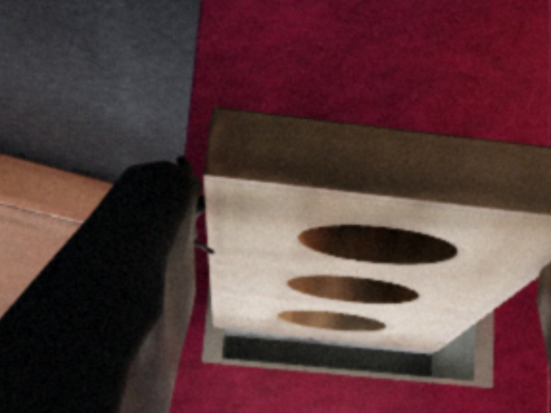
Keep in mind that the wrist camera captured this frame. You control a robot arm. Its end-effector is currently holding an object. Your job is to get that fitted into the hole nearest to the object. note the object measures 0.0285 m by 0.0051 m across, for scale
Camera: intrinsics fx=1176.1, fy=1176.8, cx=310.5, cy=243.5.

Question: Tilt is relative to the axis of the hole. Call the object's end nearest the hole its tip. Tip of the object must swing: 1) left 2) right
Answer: 1
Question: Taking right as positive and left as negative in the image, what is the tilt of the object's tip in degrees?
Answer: 3°
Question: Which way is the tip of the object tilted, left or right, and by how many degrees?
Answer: Right, 3 degrees
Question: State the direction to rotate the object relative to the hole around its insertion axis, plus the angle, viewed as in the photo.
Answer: counterclockwise, 2°
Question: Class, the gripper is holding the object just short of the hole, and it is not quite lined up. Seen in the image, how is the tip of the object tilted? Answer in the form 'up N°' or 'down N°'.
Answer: up 5°
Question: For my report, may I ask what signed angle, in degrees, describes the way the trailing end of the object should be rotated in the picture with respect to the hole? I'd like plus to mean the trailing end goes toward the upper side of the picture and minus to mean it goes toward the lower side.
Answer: +5°
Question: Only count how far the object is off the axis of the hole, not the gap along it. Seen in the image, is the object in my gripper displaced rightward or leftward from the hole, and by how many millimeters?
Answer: Leftward, 3.4 mm
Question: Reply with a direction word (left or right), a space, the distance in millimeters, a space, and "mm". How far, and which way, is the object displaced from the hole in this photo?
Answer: left 3.4 mm
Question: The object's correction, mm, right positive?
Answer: 3.4 mm
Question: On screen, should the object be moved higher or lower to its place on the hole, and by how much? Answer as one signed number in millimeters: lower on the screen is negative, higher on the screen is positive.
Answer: -1.5 mm
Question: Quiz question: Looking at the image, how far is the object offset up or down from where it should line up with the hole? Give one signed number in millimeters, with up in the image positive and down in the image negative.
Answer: +1.5 mm
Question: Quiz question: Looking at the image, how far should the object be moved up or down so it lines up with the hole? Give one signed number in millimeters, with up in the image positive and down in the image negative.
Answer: -1.5 mm
